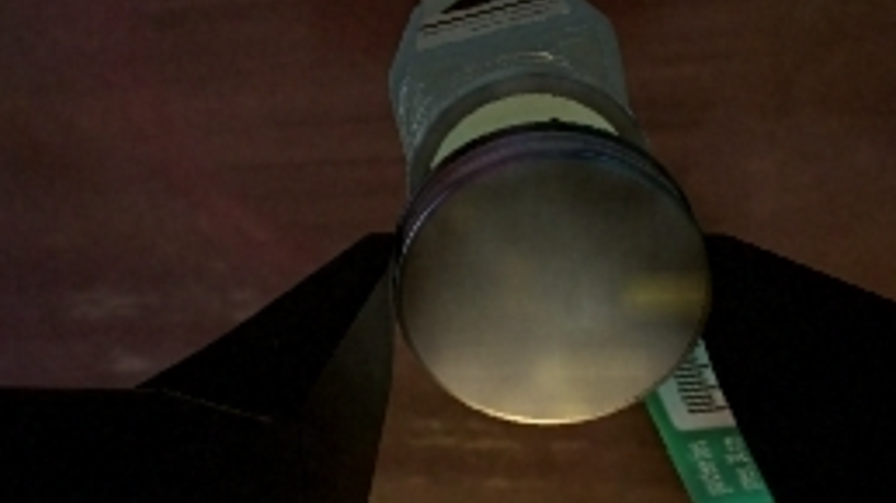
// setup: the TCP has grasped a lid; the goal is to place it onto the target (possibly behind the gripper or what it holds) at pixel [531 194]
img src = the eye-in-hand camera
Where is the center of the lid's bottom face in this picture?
(541, 262)

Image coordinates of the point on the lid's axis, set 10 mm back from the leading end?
(549, 298)

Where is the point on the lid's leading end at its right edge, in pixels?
(696, 229)

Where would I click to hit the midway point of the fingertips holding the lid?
(526, 267)

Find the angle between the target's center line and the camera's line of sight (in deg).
24°

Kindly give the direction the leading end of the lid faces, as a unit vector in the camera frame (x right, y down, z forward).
[0.08, -0.35, 0.93]

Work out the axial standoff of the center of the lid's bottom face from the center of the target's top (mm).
10 mm

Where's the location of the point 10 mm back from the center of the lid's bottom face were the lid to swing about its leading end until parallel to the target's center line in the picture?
(549, 297)

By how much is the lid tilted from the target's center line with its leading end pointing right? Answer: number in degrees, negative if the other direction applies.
0

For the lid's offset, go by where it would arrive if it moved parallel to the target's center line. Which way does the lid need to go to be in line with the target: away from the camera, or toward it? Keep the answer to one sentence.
It needs to go toward the camera.

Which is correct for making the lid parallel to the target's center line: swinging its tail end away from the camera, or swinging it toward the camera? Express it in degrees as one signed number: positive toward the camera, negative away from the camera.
0

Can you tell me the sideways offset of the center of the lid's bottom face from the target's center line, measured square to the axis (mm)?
7 mm
